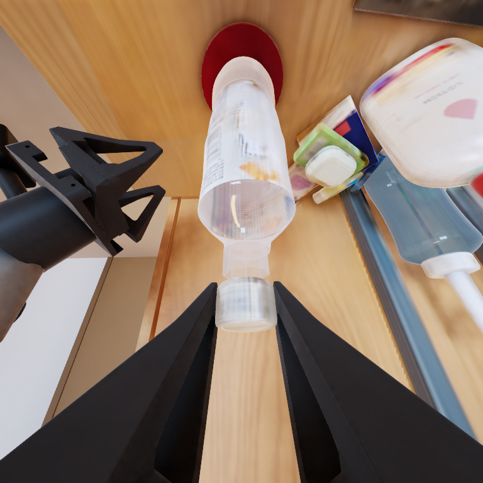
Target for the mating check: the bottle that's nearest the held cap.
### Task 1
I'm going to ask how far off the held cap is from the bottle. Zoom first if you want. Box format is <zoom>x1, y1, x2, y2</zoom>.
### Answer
<zoom>200, 260, 300, 360</zoom>
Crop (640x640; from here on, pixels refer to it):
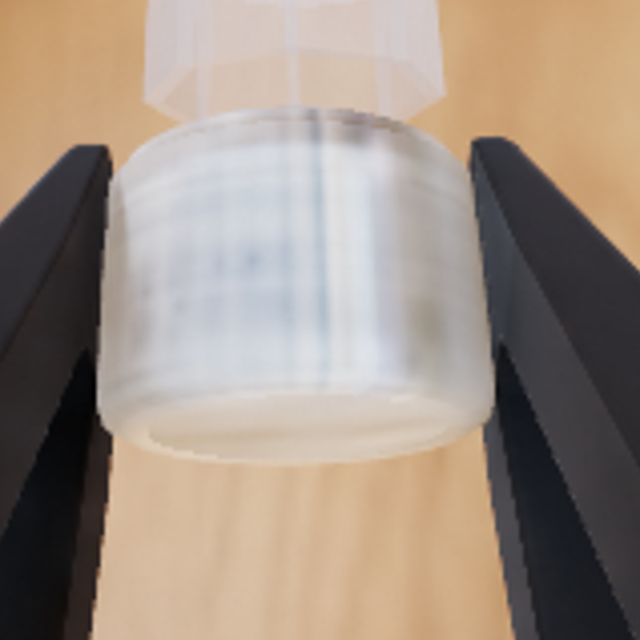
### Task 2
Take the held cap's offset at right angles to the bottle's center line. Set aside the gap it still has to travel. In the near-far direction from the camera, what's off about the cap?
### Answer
It's too far from the camera.
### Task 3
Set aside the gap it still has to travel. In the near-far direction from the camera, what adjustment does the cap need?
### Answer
Move it nearer the camera.
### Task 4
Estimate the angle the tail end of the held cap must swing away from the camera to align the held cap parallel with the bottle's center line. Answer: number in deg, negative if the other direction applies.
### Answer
+8
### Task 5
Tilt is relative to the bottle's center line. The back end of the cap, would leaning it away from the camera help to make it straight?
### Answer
Yes
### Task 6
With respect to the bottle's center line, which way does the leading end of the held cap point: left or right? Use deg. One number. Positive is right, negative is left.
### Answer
-1
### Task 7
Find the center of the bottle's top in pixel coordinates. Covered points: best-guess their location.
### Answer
[293, 99]
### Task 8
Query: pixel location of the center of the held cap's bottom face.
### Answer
[289, 174]
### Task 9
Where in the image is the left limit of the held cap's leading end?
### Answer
[124, 178]
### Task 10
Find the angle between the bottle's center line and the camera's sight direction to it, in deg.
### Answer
72°
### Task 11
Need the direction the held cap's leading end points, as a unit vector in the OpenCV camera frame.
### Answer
[-0.01, -0.80, 0.60]
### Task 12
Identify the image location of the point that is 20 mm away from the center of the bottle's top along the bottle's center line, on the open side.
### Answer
[298, 369]
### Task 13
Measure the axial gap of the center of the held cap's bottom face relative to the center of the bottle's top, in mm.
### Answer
4.8 mm
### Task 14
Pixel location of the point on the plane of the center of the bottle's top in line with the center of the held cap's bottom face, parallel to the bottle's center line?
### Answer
[288, 117]
